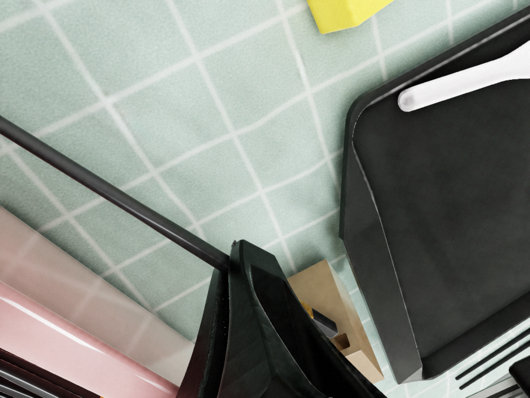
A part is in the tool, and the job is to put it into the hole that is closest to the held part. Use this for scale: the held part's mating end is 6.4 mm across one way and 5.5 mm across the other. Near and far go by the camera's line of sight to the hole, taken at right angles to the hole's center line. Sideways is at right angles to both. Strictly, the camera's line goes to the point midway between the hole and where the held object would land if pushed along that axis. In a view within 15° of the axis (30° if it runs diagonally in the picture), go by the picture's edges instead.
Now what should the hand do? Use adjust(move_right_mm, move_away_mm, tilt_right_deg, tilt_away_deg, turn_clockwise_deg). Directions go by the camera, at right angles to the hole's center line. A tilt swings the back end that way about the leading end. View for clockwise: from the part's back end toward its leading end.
adjust(-0.3, -0.7, 13, -8, -1)
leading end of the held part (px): [333, 330]
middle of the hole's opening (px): [342, 341]
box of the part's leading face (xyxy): [327, 322, 339, 339]
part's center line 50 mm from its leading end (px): [256, 283]
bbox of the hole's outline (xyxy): [333, 332, 350, 351]
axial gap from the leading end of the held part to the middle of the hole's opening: 9.9 mm
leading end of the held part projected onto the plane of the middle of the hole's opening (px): [341, 340]
